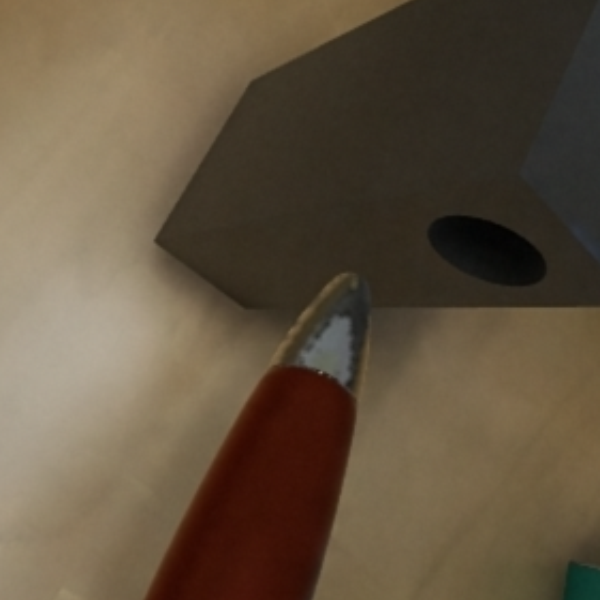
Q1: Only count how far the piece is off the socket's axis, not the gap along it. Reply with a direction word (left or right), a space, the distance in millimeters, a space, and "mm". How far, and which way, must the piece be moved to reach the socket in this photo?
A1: right 12 mm
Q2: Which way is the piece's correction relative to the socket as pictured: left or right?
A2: Right
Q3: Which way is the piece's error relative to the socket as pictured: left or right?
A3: Left
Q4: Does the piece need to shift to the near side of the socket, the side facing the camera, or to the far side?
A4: far
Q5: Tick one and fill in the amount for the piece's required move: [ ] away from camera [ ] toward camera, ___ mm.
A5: Away from camera, 8 mm
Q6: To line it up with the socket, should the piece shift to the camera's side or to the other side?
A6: the other side
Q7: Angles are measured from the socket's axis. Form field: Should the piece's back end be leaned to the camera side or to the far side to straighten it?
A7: The back end should be leaned 17.2° to the far side.
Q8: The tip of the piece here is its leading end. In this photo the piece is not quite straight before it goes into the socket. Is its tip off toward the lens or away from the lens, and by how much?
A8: Away from the lens, 17.2°
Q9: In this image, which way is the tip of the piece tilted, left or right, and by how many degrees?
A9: Left, 5.4 degrees
